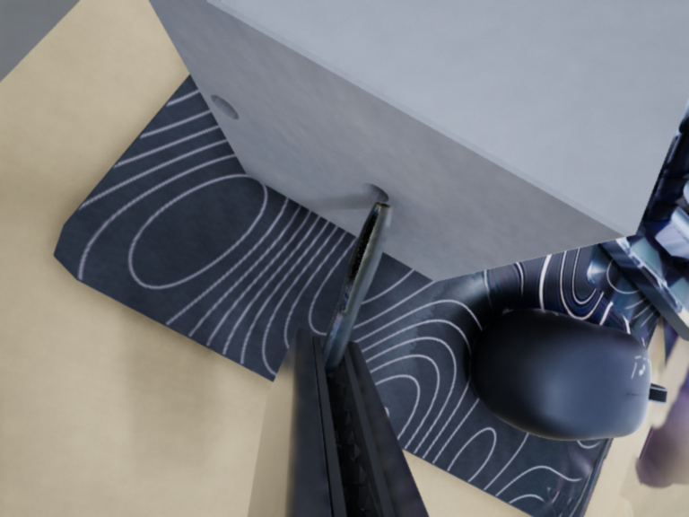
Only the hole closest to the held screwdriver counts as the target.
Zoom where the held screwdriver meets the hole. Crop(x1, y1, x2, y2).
crop(270, 160, 440, 330)
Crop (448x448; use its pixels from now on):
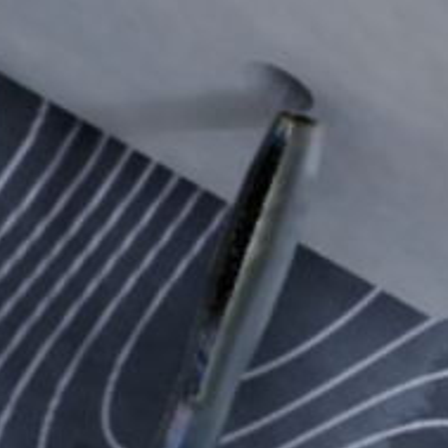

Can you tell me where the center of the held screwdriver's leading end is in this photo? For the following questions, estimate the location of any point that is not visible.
[302, 119]

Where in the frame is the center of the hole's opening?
[277, 86]

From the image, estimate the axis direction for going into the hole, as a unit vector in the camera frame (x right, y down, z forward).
[0.49, -0.85, 0.17]

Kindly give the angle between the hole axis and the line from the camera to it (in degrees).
67°

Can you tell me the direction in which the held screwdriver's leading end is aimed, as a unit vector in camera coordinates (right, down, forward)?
[0.34, -0.94, -0.06]

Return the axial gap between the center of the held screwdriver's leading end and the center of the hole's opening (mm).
2.0 mm

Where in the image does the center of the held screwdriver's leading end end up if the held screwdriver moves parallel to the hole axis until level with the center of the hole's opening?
[311, 102]

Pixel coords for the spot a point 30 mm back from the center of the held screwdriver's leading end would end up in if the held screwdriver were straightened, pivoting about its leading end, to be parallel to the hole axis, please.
[141, 398]

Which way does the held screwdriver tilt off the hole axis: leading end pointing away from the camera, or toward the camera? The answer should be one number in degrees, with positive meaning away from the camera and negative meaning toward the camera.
-14

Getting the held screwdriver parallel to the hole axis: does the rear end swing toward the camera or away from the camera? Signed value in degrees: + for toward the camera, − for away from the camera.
14

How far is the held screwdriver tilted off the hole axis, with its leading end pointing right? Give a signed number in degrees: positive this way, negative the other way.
-10

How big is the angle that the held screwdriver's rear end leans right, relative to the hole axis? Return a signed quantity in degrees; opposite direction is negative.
10

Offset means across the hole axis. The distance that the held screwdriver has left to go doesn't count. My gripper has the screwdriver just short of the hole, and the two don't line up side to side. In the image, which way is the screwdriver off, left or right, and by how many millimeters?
Right, 3.6 mm

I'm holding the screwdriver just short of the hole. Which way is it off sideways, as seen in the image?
Right.
